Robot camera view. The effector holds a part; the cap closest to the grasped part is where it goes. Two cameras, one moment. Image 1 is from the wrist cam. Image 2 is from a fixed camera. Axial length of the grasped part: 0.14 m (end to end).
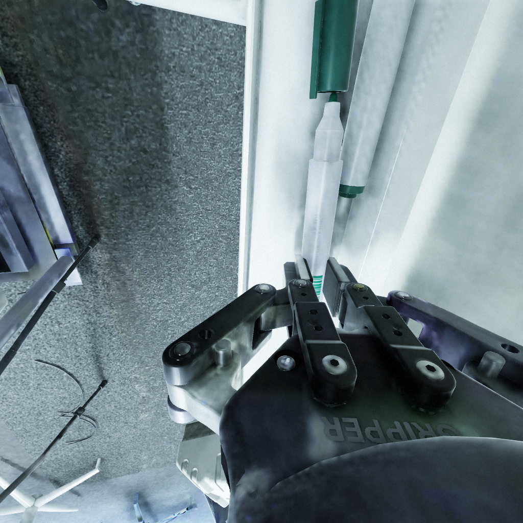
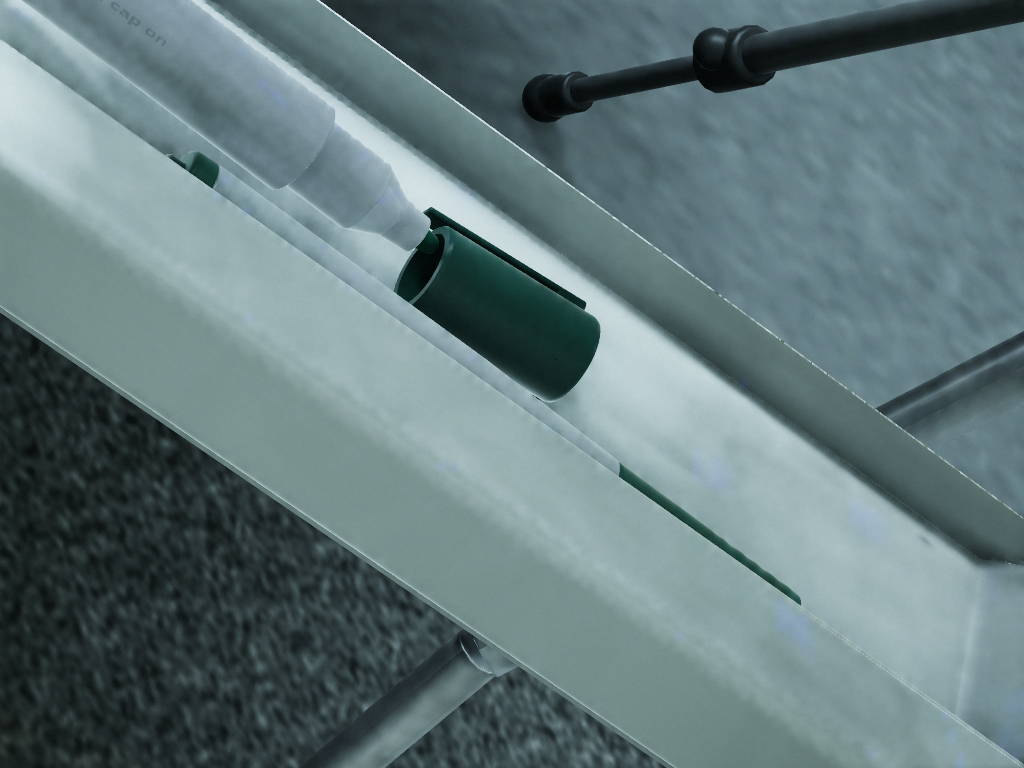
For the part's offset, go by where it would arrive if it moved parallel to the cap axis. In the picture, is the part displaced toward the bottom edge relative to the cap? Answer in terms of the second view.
No

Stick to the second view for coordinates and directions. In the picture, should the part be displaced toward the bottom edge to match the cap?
Yes

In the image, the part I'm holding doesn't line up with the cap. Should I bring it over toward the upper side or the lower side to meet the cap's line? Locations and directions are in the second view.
lower

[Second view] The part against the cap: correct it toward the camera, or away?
away

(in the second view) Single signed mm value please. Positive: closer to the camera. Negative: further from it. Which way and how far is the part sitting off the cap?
3.2

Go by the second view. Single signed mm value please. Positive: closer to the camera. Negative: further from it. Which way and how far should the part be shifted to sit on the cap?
-3.2

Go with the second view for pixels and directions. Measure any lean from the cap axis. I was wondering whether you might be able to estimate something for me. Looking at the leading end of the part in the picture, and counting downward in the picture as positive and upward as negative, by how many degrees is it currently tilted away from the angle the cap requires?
+5°
